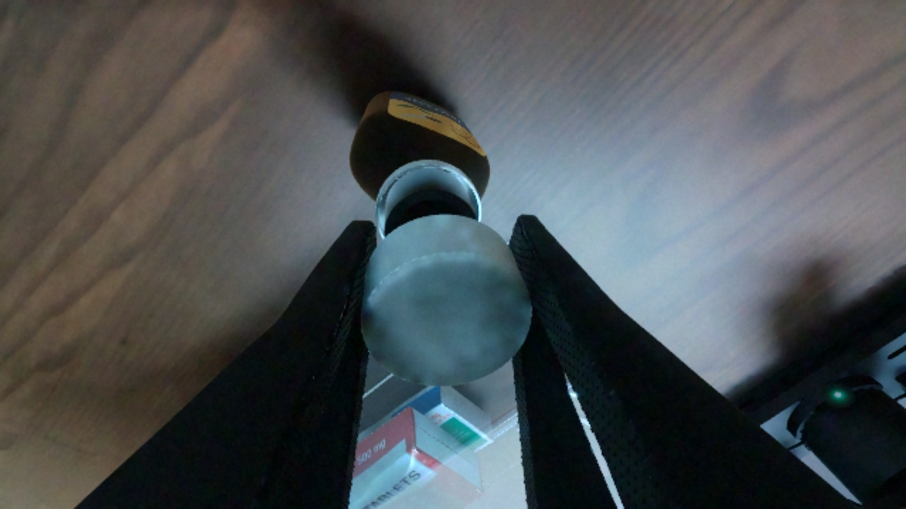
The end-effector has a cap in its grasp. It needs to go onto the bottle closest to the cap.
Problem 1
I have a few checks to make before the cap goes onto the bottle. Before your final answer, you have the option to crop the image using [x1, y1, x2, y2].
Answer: [280, 130, 570, 420]
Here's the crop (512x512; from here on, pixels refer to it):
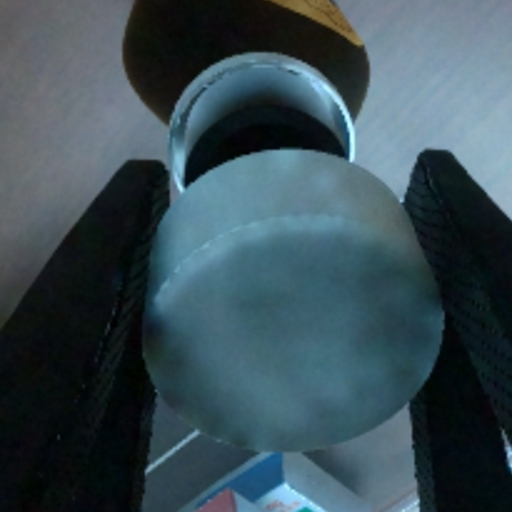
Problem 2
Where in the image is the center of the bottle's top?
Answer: [268, 186]
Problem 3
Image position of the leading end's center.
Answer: [285, 271]
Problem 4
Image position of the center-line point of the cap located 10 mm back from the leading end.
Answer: [293, 324]
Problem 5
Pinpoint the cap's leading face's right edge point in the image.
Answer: [417, 250]
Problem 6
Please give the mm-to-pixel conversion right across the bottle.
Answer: 6.8
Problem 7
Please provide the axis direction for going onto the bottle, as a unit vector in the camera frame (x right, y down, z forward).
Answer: [-0.11, -0.48, 0.87]
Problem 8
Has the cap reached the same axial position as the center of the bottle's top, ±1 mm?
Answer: no
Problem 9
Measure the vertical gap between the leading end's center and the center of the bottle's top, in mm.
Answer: 26.6 mm
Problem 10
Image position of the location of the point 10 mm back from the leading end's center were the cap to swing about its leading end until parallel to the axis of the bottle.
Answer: [294, 324]
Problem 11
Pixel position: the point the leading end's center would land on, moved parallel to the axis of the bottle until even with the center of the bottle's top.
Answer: [268, 171]
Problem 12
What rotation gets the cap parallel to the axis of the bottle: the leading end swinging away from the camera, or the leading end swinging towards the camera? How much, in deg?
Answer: 0 degrees
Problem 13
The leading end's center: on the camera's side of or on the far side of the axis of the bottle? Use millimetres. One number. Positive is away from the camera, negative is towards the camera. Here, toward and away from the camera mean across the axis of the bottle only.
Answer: -2.4
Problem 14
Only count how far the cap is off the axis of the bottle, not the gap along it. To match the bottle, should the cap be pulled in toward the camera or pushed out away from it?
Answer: Pushed out
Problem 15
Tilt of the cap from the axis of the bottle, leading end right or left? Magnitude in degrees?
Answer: right, 1 degree
